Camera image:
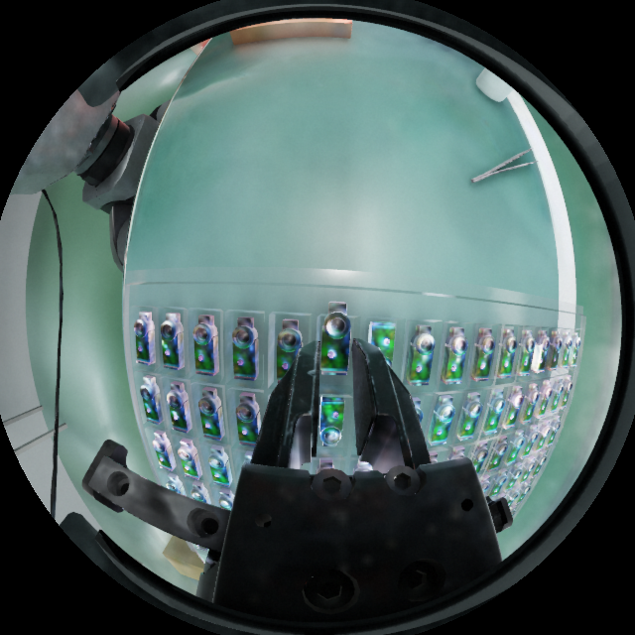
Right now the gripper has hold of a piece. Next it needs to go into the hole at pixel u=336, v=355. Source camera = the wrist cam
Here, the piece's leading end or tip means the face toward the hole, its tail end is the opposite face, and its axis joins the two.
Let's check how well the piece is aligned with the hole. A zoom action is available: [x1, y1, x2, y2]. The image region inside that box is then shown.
[210, 210, 440, 440]
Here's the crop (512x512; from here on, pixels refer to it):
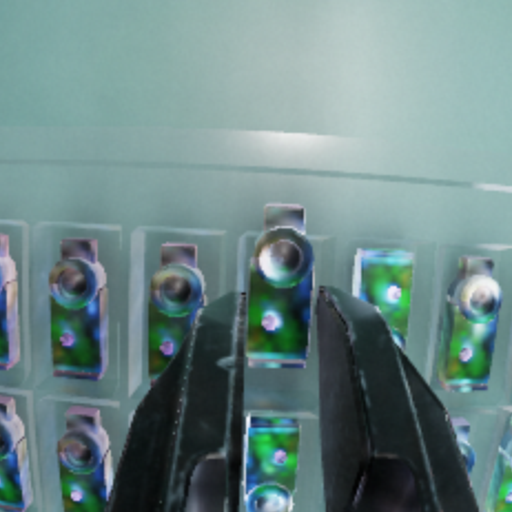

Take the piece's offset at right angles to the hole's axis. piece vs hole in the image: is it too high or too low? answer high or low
high

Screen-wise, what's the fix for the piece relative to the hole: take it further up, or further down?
Take it further down on the screen.

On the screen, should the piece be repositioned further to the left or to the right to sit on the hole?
It should be repositioned further to the right.

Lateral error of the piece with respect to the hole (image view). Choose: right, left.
Left
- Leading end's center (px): x=279, y=281
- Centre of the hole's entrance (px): x=282, y=324
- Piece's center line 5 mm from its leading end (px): x=280, y=286
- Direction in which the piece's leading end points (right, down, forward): [0.02, -0.15, 0.99]

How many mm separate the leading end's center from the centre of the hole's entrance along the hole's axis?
Unclear from nearly end-on: roughly 0 to 12 mm. A side view would help.
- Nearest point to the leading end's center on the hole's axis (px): x=284, y=329
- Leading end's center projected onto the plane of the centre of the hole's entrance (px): x=277, y=278
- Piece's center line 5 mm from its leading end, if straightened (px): x=281, y=284
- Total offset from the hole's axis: 10.5 mm
